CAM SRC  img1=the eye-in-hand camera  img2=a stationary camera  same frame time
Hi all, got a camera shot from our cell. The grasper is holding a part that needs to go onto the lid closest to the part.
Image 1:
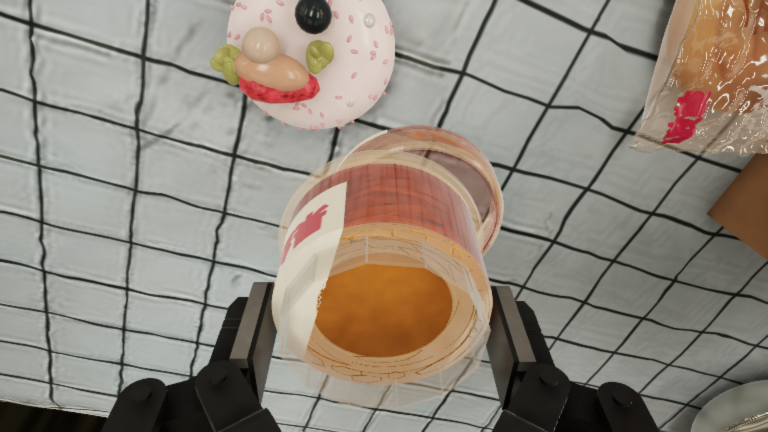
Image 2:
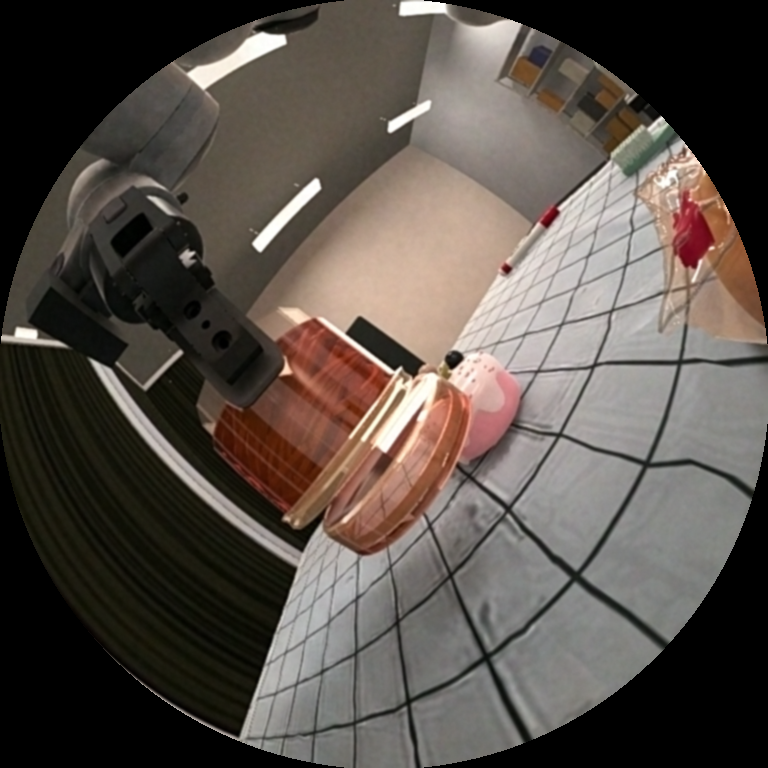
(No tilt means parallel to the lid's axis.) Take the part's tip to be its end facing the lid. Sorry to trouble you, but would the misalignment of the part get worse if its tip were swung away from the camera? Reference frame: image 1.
Yes
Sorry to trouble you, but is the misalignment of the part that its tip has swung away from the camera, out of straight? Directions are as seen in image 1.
Yes
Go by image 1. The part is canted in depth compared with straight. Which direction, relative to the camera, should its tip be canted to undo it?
Toward the camera
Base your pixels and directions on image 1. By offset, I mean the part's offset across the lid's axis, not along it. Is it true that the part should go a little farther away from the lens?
No
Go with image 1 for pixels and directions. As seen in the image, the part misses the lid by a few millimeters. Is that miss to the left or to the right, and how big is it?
To the left, 15.4 mm
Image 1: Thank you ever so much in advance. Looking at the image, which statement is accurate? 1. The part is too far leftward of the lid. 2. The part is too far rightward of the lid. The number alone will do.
1
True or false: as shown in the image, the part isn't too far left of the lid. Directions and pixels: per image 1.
False
